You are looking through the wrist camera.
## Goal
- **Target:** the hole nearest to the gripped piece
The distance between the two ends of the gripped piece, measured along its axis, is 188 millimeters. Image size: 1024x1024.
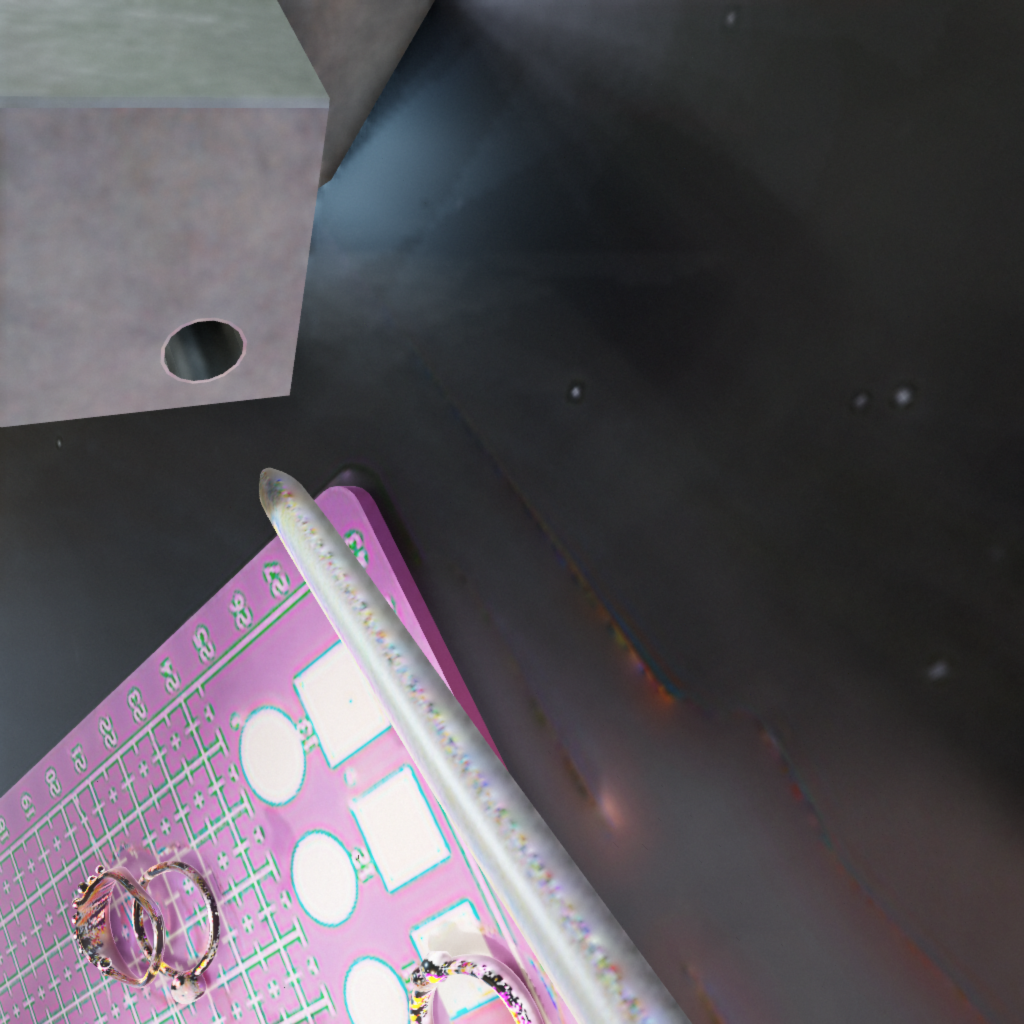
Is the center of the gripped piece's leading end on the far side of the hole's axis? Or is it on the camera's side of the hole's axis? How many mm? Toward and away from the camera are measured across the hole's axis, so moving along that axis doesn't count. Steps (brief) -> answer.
Leading end at (266, 472), hole at (203, 351)
Gap along the axis ≈ 16.2 mm
Pushed straight in, it lands at (219, 345)
Its miss has a component of 0.9 px towards the camera
Scale that way ≈ 7.79 px/mm
Offset = 0.9 / 7.79 = 0.1 mm
Final answer: Camera's side, 0.1 mm

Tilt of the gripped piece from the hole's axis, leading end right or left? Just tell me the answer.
Left

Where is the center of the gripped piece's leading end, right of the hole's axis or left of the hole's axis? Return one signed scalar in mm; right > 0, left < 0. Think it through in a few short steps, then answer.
Leading end at (266, 472), hole at (203, 351)
Gap along the axis ≈ 16.2 mm
Pushed straight in, it lands at (219, 345)
Its miss has a component of 17.6 px right
Scale that way ≈ 10.9 px/mm
Offset = 17.6 / 10.9 = 1.6 mm
Final answer: 1.6

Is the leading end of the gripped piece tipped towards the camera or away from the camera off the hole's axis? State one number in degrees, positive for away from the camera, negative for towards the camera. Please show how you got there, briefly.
If it were straight, the gripped piece would be seen about 51° from end-on
It's seen about 35° from end-on
Its rear end leans 51 - 35 = 16° towards the camera, so its leading end points away from the camera
Final answer: 16

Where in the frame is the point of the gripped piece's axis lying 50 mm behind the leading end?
(548, 925)

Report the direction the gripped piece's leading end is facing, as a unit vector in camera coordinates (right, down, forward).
[-0.46, -0.51, 0.72]
